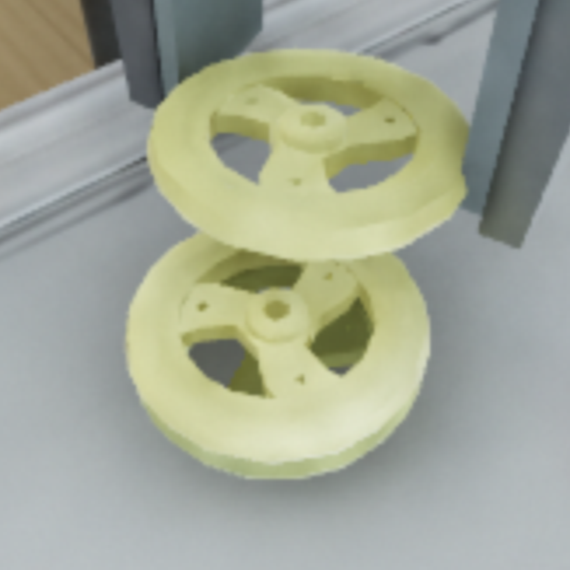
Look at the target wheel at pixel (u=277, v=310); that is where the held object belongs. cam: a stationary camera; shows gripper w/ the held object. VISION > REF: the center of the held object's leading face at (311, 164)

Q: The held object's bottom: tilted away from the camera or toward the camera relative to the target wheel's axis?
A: toward
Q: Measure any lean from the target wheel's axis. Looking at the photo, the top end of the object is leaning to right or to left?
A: right
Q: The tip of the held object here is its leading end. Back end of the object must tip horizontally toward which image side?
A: Left
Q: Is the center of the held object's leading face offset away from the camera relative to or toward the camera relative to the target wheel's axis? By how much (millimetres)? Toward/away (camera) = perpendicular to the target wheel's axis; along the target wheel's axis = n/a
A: away, 9.0 mm
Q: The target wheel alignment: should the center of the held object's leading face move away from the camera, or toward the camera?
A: toward
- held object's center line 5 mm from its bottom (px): (313, 119)
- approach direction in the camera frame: [0.01, 0.65, 0.76]
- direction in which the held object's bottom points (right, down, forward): [-0.03, 0.71, 0.71]
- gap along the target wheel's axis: 10.9 mm
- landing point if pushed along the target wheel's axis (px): (310, 244)
